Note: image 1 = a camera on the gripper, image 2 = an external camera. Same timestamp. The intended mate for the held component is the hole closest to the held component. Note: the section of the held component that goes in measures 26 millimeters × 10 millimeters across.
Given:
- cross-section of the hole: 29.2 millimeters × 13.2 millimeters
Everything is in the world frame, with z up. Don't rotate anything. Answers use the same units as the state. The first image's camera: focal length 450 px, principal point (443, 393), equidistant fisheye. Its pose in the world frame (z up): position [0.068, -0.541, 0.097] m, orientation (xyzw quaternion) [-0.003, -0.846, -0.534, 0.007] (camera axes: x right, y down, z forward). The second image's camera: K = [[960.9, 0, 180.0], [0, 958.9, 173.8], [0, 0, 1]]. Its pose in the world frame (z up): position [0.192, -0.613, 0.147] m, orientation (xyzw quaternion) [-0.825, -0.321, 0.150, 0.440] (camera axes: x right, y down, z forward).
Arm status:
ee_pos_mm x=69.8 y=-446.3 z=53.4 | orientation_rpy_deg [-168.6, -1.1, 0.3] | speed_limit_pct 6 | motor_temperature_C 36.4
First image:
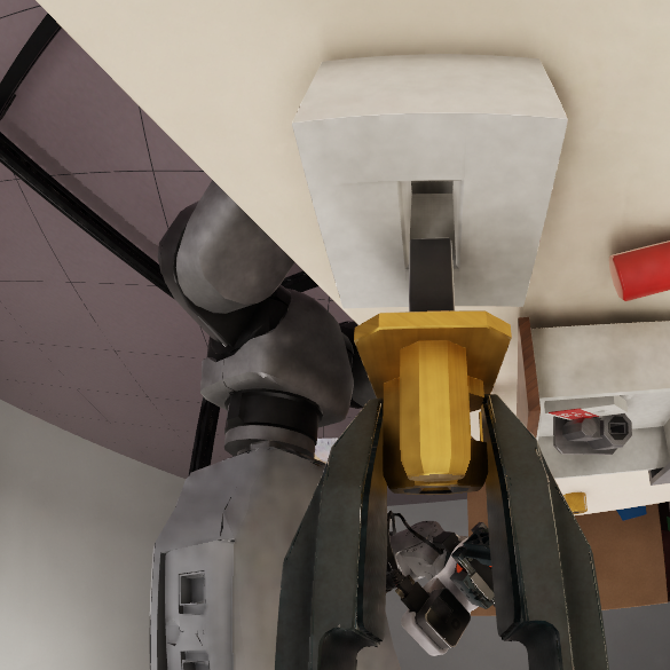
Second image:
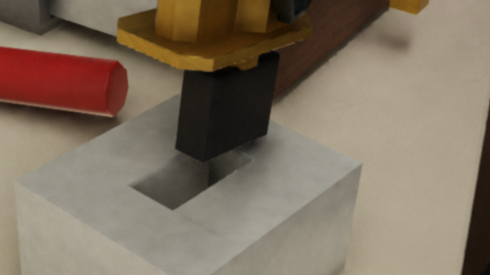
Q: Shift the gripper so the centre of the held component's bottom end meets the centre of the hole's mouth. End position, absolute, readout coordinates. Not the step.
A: x=69.4 y=-456.6 z=49.9
